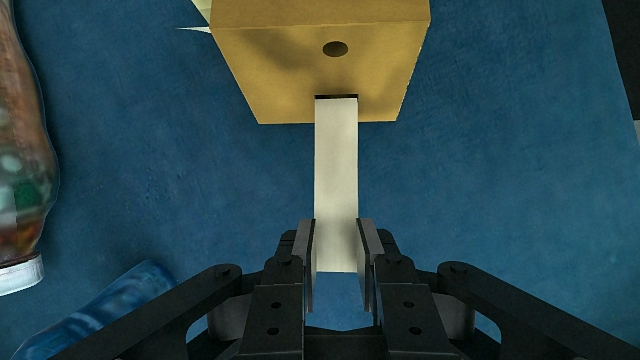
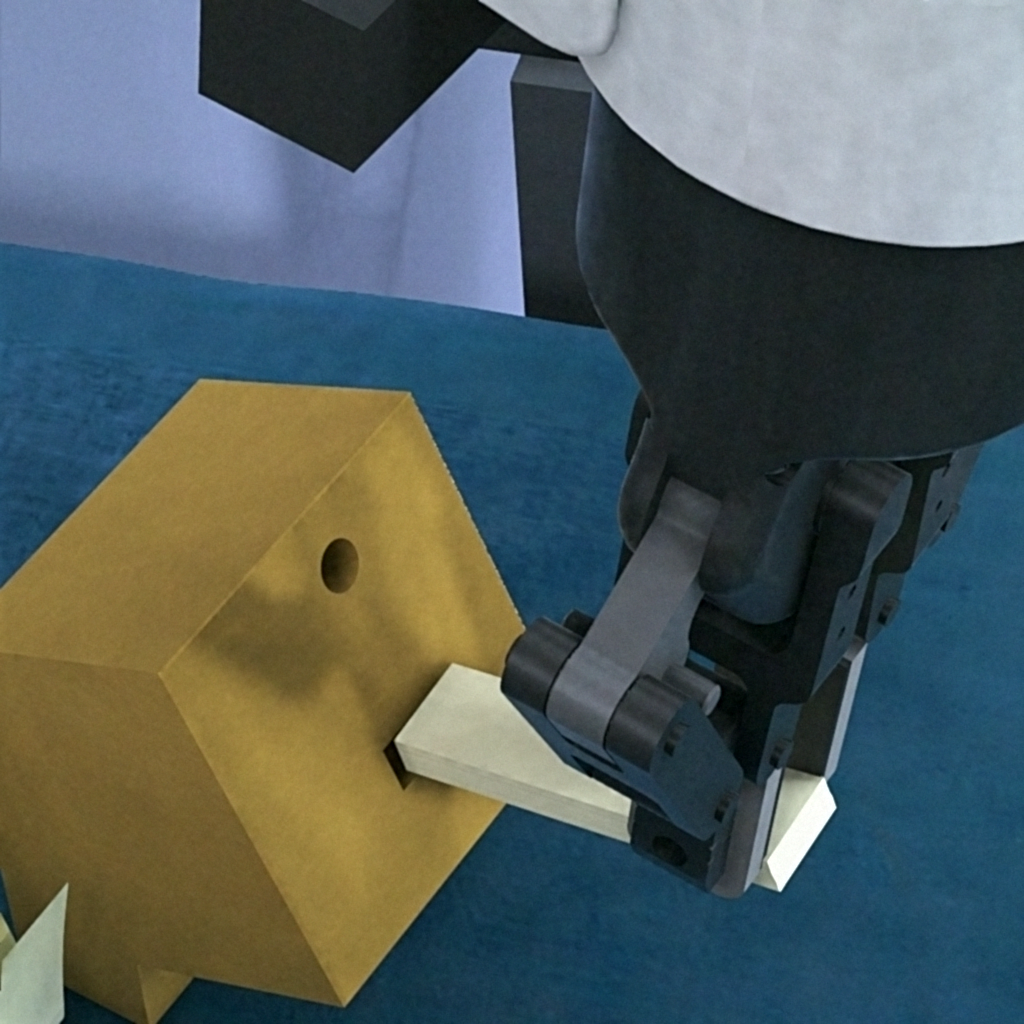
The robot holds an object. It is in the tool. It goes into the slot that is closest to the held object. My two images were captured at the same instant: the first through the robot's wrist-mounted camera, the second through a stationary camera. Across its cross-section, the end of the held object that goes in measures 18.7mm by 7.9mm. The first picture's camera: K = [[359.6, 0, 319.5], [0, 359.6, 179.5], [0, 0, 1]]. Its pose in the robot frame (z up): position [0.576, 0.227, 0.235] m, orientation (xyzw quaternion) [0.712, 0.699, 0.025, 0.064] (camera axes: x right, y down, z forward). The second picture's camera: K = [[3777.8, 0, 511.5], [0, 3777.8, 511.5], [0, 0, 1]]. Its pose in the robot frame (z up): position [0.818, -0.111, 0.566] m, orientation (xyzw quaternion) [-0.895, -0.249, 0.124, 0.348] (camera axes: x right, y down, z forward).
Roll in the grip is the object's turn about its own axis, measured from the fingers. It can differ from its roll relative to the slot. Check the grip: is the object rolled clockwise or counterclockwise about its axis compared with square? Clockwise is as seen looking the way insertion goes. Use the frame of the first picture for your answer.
counterclockwise

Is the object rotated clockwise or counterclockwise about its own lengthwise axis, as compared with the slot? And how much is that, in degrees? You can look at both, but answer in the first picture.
counterclockwise, 5°

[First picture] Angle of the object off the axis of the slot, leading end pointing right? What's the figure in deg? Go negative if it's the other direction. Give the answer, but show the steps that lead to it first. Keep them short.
Leading end at (336, 101)
50 mm back along its center line: (336, 212)
If it were straight, that would be at (338, 210)
The difference has a component of 1.4 px left
At about 2.34 px/mm, that's 1.4 / 2.34 = 0.6 mm
Its back end leans asin(0.6 / 50) = 1° that way, so its leading end points right
Final answer: 1

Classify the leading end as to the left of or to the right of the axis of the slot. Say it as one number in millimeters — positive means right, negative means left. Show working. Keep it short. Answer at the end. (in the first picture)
Leading end at (336, 101), slot at (336, 99)
Gap along the axis ≈ 3.0 mm
Pushed straight in, it lands at (336, 95)
Its miss has a component of 0.1 px right
Scale that way ≈ 2.18 px/mm
Offset = 0.1 / 2.18 = 0.0 mm
Final answer: 0.0

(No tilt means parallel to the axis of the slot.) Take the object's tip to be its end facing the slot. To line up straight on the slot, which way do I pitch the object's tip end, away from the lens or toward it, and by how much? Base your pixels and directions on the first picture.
Away from the lens, 11°

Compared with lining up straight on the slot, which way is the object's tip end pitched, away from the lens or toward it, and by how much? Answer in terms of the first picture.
Toward the lens, 11°

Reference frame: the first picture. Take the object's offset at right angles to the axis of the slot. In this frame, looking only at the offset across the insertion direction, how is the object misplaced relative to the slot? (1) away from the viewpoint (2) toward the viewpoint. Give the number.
2

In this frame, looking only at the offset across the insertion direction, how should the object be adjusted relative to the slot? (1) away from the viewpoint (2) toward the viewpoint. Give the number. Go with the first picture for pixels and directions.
1
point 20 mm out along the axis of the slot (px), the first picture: (337, 139)
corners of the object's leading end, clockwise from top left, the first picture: (314, 99), (357, 97), (357, 102), (317, 104)
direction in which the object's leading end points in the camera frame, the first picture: [0.00, -1.00, 0.08]
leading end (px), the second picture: (429, 716)
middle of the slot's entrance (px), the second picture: (425, 731)
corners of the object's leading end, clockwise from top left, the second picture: (452, 663), (464, 692), (406, 770), (394, 740)
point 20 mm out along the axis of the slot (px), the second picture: (512, 744)
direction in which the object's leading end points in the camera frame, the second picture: [-0.81, -0.22, 0.54]
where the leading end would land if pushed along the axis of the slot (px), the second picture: (416, 714)
